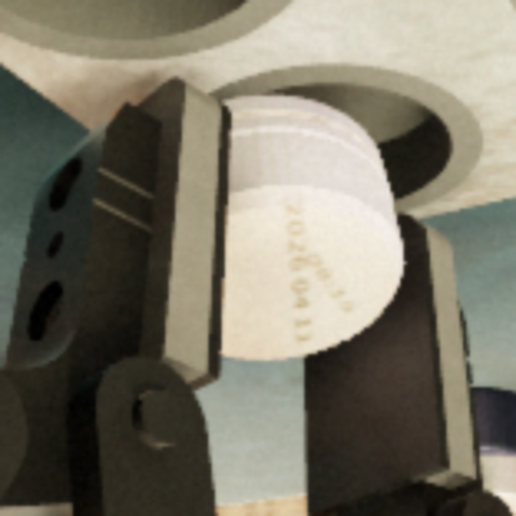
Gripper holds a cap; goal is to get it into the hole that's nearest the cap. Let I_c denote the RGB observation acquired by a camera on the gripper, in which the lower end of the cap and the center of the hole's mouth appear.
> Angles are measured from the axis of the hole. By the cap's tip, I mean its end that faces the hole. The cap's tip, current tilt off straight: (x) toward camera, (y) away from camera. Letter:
y
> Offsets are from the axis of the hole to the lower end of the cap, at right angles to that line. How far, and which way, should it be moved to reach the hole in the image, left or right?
8.9 mm right
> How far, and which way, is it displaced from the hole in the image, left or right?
8.9 mm left
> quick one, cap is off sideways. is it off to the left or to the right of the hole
to the left
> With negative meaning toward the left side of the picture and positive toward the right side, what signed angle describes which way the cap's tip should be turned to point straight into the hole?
+6°
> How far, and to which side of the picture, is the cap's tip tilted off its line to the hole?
6° to the left
